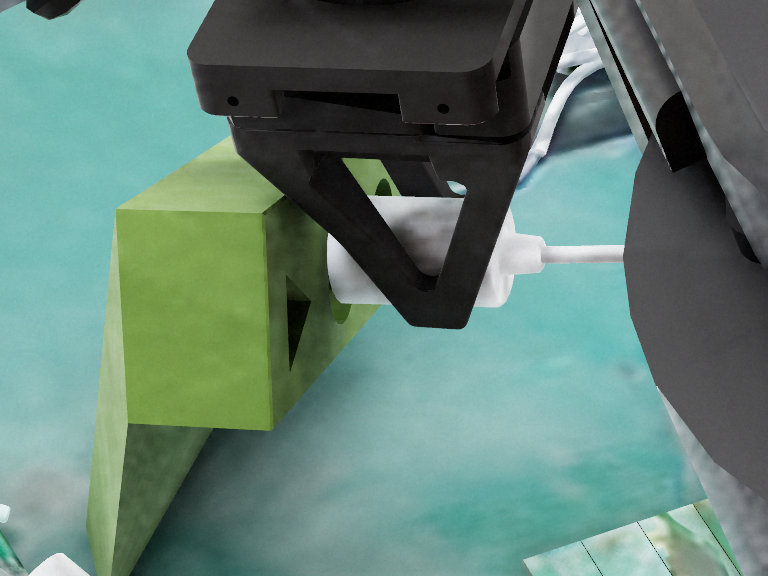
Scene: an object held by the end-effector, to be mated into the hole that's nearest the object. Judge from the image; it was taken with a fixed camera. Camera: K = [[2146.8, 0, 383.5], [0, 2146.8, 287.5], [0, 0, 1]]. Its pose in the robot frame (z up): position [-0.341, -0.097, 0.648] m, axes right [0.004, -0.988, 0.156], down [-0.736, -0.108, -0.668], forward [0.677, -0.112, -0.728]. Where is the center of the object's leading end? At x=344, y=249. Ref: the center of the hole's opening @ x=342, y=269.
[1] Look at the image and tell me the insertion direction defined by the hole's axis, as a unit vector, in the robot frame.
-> [0.18, 0.94, -0.29]
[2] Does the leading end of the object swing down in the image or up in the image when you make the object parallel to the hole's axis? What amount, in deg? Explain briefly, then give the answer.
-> Leading end at x=344, y=249
50 mm back along its center line: x=541, y=254
If it were straight, that would be at x=544, y=255
The difference has a component of 1.0 px up in the image
At about 4.14 px/mm, that's 1.0 / 4.14 = 0.2 mm
Its back end leans asin(0.2 / 50) = 0° that way
=> 0°
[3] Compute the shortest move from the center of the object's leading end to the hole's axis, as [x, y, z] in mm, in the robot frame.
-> [0.9, -2.7, -8.1]
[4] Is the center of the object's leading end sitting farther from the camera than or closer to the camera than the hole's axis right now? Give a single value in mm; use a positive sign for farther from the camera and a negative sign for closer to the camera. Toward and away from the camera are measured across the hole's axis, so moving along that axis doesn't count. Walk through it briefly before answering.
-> Leading end at x=344, y=249, hole at x=342, y=269
Gap along the axis ≈ 2.1 mm
Pushed straight in, it lands at x=336, y=249
Its miss has a component of 6.9 px closer to the camera
Scale that way ≈ 0.99 px/mm
Offset = 6.9 / 0.99 = 7.0 mm
=> -7.0
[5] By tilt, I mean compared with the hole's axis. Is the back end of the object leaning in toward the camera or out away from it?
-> toward
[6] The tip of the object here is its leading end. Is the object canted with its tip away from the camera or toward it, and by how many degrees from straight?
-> Tip away from the camera, 4°
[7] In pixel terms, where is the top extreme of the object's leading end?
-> x=345, y=194
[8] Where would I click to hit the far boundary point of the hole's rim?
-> x=355, y=269
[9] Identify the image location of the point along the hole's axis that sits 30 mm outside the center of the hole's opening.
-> x=459, y=273
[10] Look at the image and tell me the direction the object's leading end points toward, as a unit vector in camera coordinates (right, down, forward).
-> [-0.95, -0.03, 0.30]
